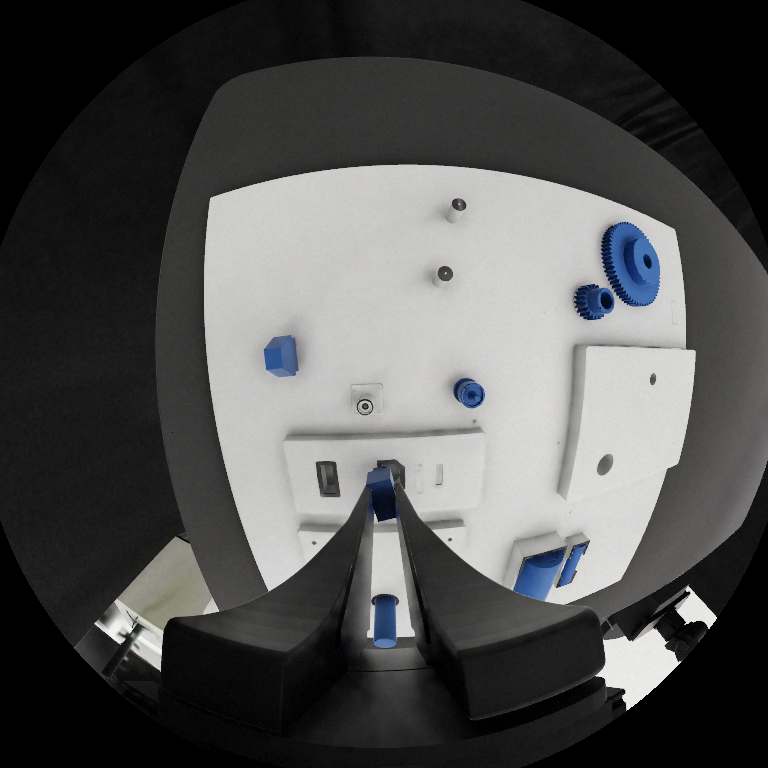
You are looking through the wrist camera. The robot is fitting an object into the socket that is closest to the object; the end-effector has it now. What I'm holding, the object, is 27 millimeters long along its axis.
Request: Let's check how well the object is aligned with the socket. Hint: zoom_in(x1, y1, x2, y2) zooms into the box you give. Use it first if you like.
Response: zoom_in(340, 430, 440, 530)
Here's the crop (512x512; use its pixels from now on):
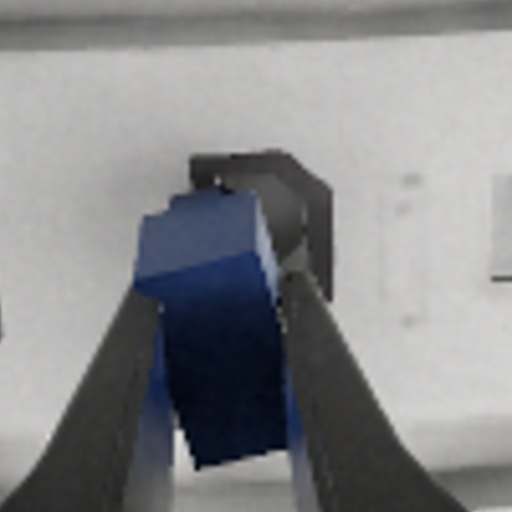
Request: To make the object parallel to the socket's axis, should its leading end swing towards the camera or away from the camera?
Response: Towards
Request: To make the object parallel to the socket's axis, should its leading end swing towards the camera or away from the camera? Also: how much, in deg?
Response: 7° towards
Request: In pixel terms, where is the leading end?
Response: (224, 255)
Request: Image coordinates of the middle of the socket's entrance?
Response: (263, 248)
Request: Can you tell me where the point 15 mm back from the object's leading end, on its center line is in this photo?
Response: (225, 311)
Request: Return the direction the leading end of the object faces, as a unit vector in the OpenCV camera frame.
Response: [-0.01, -0.05, 1.00]
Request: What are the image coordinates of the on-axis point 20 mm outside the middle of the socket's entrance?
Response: (266, 343)
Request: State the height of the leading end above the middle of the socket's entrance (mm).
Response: 2.0
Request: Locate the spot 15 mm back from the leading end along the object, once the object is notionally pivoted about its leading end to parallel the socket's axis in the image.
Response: (223, 326)
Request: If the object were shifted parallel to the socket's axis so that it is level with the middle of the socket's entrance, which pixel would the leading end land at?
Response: (224, 247)
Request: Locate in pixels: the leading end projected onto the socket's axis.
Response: (263, 256)
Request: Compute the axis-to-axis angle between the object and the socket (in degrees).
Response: 7
